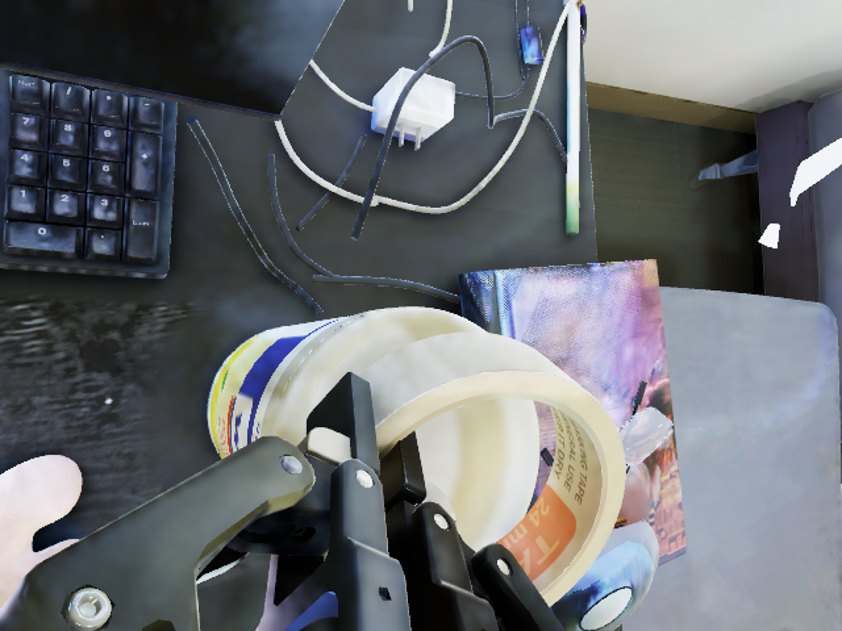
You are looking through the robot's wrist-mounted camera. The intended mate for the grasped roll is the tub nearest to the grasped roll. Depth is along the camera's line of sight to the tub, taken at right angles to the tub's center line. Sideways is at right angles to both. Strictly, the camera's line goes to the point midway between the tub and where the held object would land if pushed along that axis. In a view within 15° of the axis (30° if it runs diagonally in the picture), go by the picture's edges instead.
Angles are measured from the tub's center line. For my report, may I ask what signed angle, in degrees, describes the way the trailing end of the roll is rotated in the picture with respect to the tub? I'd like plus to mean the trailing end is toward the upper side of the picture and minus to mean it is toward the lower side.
-23°

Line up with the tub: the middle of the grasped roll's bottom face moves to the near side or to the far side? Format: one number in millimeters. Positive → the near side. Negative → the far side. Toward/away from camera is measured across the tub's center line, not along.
0.7
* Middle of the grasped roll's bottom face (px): (448, 467)
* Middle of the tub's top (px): (421, 454)
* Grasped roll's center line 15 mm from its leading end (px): (465, 493)
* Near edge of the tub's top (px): (286, 405)
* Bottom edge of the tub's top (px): (370, 603)
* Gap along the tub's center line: 20.7 mm
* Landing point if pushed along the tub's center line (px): (422, 457)
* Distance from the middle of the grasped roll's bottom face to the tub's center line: 1.3 mm
